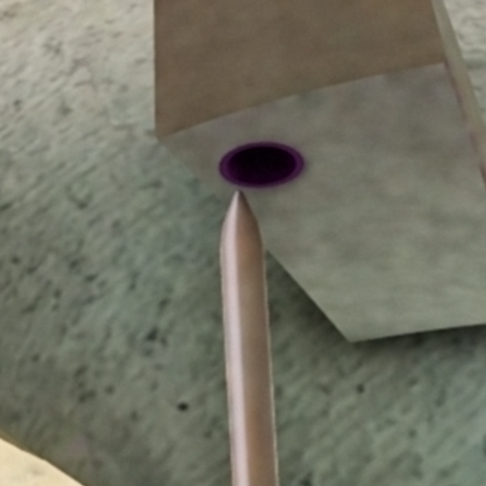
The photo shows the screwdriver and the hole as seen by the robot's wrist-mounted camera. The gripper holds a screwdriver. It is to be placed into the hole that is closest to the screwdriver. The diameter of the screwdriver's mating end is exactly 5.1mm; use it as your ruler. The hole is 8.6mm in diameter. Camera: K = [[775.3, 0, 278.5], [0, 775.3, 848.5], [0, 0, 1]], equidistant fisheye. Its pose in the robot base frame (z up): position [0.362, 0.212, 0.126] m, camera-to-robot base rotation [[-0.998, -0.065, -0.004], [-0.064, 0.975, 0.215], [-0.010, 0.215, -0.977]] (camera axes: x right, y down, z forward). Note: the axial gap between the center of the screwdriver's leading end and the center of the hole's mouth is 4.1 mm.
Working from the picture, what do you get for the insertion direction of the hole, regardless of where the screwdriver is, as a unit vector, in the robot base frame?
[0.13, -0.99, 0.00]
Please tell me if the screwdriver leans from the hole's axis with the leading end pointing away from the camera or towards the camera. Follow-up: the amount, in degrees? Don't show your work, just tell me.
4° towards
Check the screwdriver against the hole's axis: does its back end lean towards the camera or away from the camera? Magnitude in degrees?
4° away
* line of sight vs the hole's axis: 52°
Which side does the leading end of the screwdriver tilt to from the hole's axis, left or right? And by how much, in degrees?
1° right
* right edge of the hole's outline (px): [296, 164]
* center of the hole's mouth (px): [261, 165]
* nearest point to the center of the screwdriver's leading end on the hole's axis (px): [263, 189]
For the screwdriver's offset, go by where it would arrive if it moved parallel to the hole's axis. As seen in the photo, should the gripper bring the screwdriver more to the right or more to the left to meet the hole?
It should bring it more to the right.
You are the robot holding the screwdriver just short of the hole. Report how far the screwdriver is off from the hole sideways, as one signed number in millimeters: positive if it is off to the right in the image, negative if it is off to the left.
-3.0 mm
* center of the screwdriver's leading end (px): [238, 192]
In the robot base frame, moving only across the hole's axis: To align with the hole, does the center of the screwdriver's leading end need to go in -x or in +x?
-x
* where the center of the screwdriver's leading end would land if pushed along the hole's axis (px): [237, 169]
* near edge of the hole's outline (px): [260, 146]
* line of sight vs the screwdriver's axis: 58°
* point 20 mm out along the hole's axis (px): [272, 291]
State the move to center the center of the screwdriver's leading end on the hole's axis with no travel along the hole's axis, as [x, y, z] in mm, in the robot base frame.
[-3.0, -0.4, 0.3]
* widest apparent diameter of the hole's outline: 71 px
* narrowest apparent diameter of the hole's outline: 38 px
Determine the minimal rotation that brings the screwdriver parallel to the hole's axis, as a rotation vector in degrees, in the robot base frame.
[4, 1, 1]
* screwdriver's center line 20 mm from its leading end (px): [246, 329]
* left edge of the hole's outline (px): [226, 168]
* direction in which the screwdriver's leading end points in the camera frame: [-0.05, -0.96, -0.29]
